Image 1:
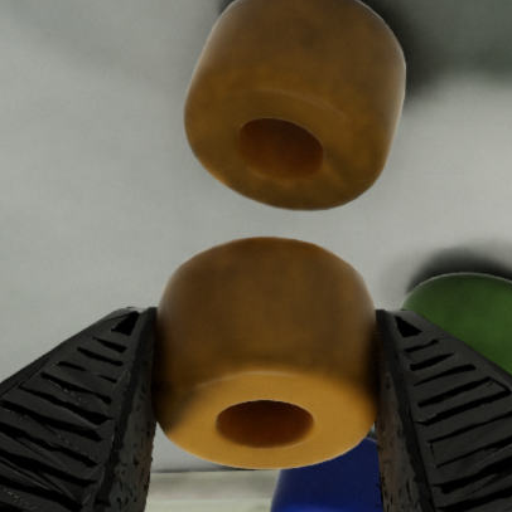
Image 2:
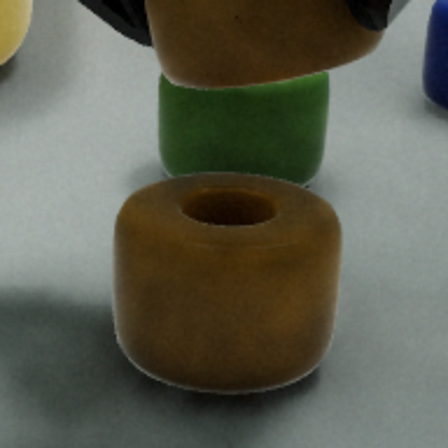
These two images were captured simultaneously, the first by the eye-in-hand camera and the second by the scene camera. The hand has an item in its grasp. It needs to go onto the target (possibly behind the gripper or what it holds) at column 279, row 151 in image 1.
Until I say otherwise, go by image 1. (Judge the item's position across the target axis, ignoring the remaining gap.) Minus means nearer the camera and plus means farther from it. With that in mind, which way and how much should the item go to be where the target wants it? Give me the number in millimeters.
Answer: -12 mm
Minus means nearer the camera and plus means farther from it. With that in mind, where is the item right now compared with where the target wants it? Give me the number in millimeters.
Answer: +12 mm
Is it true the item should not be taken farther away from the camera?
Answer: Yes
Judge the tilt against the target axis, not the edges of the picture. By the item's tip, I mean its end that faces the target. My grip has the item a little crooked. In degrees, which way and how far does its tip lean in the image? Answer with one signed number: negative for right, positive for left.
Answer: 13°
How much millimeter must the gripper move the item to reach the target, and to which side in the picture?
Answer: 4 mm to the left
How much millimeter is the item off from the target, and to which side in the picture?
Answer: 4 mm to the right
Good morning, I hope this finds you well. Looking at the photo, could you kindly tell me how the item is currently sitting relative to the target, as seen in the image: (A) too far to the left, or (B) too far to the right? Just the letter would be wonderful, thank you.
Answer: B
